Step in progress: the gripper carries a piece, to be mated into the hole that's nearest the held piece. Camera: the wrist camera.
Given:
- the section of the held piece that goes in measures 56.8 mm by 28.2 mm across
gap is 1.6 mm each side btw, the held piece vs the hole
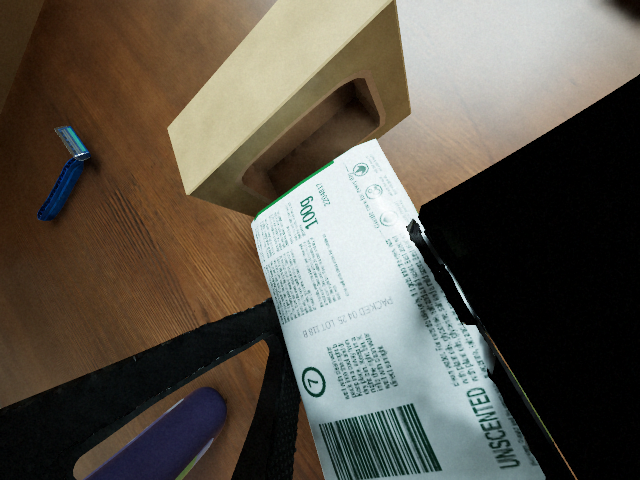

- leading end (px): (318, 193)
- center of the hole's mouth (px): (310, 151)
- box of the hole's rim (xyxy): [241, 78, 379, 202]
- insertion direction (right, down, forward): [-0.42, -0.83, 0.35]
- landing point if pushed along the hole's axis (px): (299, 160)
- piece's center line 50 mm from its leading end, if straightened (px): (385, 315)
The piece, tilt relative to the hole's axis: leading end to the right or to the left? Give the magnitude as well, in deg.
right, 5°
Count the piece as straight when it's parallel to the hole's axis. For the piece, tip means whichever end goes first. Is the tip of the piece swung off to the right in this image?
Yes.
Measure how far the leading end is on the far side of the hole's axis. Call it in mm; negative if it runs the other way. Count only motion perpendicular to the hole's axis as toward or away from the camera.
1
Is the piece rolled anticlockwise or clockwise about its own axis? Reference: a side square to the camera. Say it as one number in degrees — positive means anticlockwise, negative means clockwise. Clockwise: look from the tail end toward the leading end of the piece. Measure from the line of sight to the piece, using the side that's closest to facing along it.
17
